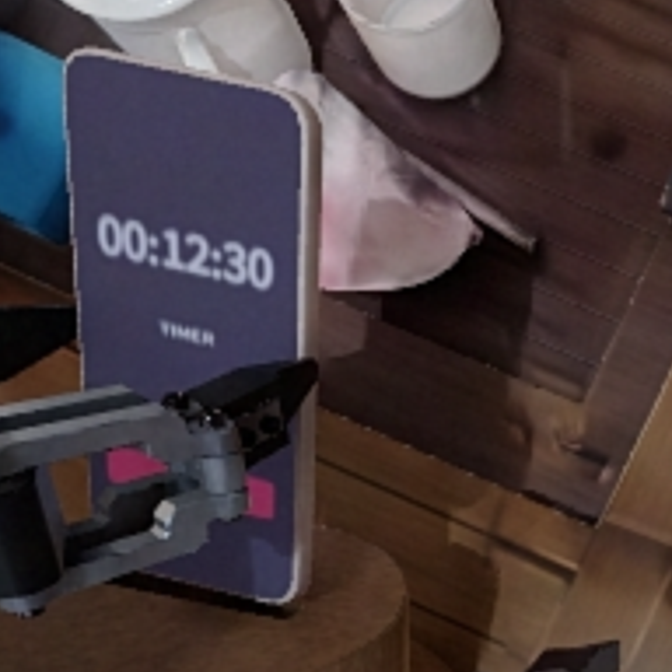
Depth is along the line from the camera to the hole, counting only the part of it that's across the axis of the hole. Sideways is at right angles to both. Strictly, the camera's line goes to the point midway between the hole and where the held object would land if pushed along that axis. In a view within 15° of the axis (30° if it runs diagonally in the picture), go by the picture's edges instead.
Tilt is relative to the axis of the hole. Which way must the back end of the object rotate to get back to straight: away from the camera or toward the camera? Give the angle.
Toward the camera, 3°

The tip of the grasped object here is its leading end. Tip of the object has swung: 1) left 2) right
1

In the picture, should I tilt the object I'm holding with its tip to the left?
No

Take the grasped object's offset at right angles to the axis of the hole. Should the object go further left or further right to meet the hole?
left
